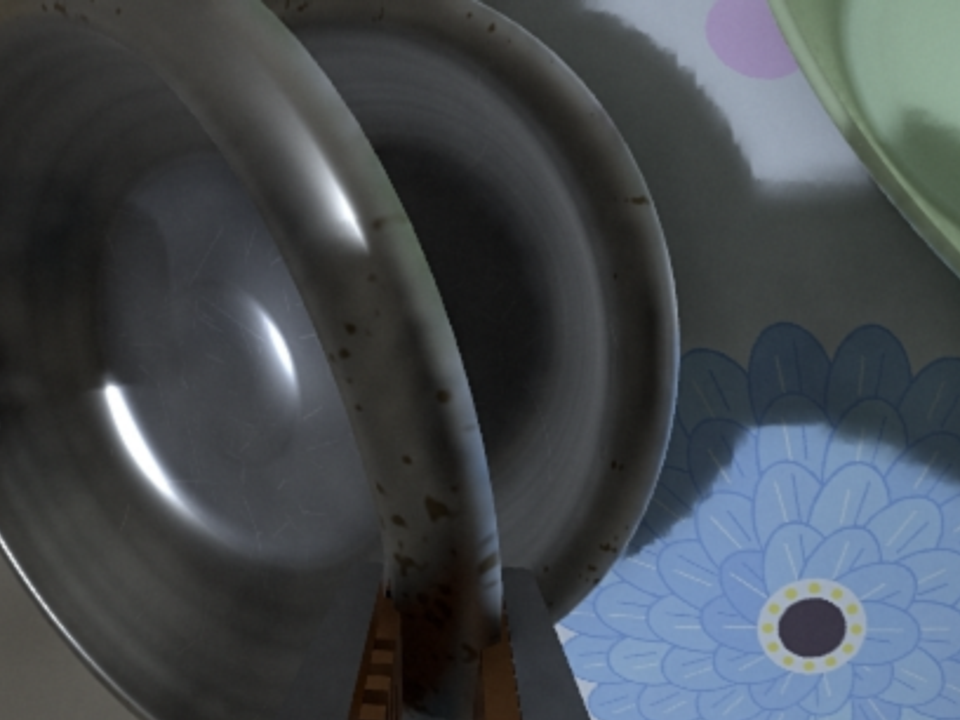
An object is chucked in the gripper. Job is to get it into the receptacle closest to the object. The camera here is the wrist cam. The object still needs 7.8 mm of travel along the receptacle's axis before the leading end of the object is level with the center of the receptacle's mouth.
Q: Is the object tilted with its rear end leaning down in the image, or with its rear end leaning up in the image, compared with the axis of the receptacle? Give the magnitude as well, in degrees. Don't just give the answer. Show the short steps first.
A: Leading end at (226,376)
50 mm back along its center line: (51,472)
If it were straight, that would be at (45,454)
The difference has a component of 18.9 px down in the image
At about 4.99 px/mm, that's 18.9 / 4.99 = 3.8 mm
Its rear end leans asin(3.8 / 50) = 4° that way, so its leading end points up in the image
So: 4° down
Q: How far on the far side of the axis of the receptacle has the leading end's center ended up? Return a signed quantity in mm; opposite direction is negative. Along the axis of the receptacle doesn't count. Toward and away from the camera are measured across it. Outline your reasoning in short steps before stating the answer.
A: Leading end at (226,376), receptacle at (268,358)
Gap along the axis ≈ 7.8 mm
Pushed straight in, it lands at (249,368)
Its miss has a component of 21.3 px farther from the camera
Scale that way ≈ 2.68 px/mm
Offset = 21.3 / 2.68 = 7.9 mm
So: +7.9
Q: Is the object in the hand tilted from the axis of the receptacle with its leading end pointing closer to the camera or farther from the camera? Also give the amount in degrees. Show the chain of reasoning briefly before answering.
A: If it were straight, the object would be seen about 52° from end-on
It's seen about 53° from end-on
Its rear end leans 53 - 52 = 1° farther from the camera, so its leading end points closer to the camera
So: 1° closer
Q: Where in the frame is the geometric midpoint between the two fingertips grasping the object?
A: (439,620)
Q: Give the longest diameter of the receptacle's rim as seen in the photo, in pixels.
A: 639
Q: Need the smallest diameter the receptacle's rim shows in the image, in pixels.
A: 510
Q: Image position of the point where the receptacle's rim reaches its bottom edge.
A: (368,644)
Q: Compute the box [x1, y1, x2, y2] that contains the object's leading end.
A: [112, 166, 404, 553]
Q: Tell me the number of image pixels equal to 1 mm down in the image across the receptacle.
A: 4.0
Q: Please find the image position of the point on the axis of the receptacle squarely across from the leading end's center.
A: (245,366)
